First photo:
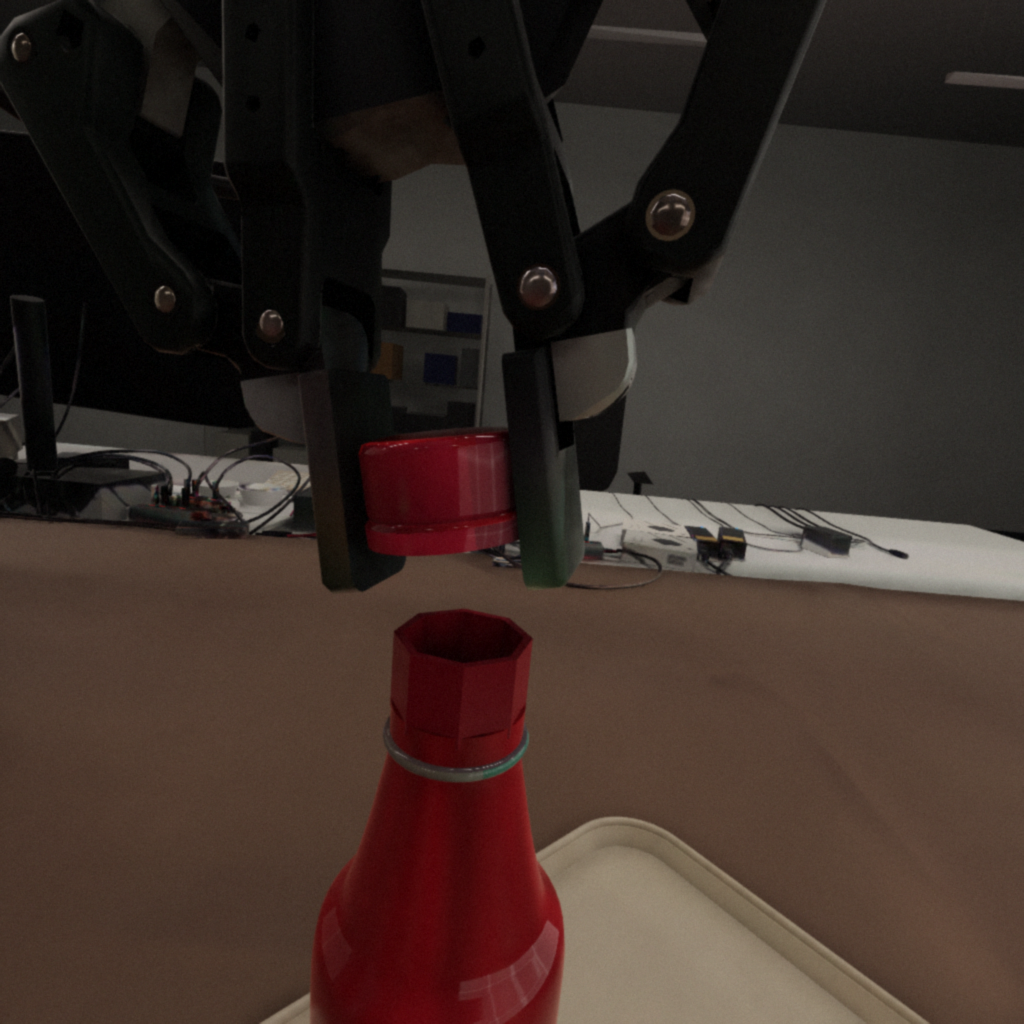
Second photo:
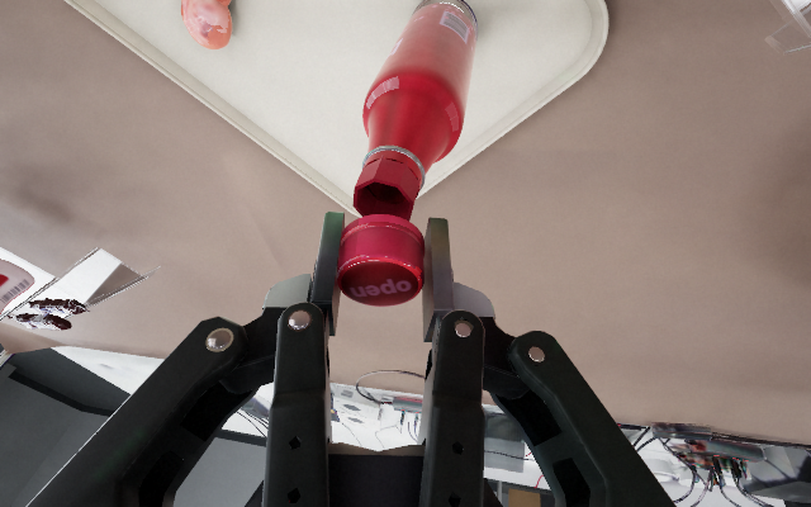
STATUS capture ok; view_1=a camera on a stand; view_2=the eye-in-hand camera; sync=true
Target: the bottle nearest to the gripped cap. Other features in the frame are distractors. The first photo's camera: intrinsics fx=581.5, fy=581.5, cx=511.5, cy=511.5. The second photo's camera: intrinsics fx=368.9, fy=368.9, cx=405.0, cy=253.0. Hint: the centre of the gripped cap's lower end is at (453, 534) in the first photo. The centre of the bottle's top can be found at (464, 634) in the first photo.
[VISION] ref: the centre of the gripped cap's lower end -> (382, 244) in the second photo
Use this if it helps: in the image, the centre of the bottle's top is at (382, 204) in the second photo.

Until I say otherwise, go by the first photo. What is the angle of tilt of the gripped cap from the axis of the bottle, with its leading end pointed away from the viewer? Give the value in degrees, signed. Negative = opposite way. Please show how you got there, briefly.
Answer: Leading end at (453, 534)
10 mm back along its center line: (447, 477)
If it were straight, that would be at (457, 477)
The difference has a component of 0.5 px away from the viewer
At about 0.94 px/mm, that's 0.5 / 0.94 = 0.5 mm
Its back end leans asin(0.5 / 10) = 3° that way, so its leading end points toward the viewer
So: -3
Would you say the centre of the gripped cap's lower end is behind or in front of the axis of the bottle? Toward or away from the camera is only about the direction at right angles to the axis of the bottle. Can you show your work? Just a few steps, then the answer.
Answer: The first photo: leading end at (453, 534), bottle at (464, 634)
The second photo: leading end at (382, 244), bottle at (382, 204)
Let g be the gap along the axis, d the offset away from the first photo's camera, and s the offset to the right in the first photo
s ≈ -3.1 mm
In the first photo it looks 16.9 mm out along the axis: 0.91 g + 0.41 d + 0.01 s = 16.9
In the second photo it looks 4.5 mm across the axis (right is positive): 0.48 d - 0.88 s = 4.5
Solving: g = 16.9 mm, d = 3.7 mm
So: Behind
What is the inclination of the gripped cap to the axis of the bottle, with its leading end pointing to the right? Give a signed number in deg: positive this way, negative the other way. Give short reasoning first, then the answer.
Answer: Leading end at (453, 534)
10 mm back along its center line: (447, 477)
If it were straight, that would be at (457, 477)
The difference has a component of 10.3 px to the left
At about 5.88 px/mm, that's 10.3 / 5.88 = 1.8 mm
Its back end leans asin(1.8 / 10) = 10° that way, so its leading end points to the right
So: 10
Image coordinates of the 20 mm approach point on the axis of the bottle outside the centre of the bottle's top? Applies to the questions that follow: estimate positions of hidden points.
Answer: (472, 523)
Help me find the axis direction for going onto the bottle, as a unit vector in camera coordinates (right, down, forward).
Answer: [-0.09, 0.97, 0.21]
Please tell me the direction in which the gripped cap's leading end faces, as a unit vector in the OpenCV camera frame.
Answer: [0.09, 0.98, 0.17]
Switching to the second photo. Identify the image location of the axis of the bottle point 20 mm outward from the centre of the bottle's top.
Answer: (369, 243)
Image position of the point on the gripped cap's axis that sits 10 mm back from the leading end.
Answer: (381, 267)
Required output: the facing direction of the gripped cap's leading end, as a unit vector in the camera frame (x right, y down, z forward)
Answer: [0.01, -0.76, 0.65]
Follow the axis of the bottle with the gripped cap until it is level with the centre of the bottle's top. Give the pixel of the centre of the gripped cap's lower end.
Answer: (392, 211)
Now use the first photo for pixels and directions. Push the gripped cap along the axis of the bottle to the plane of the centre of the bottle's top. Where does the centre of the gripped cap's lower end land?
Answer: (446, 625)
